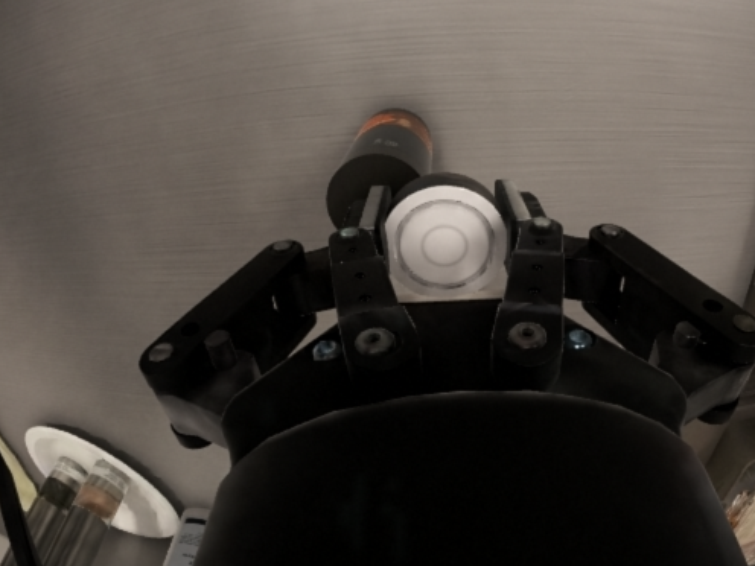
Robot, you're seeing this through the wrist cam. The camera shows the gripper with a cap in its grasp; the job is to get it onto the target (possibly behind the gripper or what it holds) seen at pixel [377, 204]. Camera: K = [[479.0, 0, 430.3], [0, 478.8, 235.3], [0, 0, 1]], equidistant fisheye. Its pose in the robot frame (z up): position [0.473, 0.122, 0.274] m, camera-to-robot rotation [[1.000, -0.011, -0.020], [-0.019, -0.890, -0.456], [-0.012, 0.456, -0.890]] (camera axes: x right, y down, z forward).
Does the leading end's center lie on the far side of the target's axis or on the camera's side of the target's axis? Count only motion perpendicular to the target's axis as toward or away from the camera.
Camera's side
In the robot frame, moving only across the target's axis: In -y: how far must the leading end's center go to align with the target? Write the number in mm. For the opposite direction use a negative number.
0.2
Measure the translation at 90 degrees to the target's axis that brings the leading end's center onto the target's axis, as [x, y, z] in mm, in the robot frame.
[-25.4, -0.2, 0.0]
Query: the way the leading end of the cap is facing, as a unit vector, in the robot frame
[0.00, 0.00, -1.00]
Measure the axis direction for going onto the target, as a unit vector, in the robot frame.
[0.00, 0.00, -1.00]
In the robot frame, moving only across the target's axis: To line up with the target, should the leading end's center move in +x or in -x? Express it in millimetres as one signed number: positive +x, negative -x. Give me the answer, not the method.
-25.4
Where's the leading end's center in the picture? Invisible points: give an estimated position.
x=444, y=228
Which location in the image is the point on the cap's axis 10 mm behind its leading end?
x=444, y=242
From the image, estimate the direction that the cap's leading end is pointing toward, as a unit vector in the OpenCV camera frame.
[0.02, -0.46, 0.89]
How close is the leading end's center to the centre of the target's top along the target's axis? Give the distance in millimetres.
22.6 mm
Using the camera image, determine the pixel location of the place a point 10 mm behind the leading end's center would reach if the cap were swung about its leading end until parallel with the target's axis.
x=444, y=242
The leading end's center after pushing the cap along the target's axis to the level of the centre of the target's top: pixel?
x=443, y=202
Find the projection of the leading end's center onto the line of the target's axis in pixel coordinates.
x=370, y=230
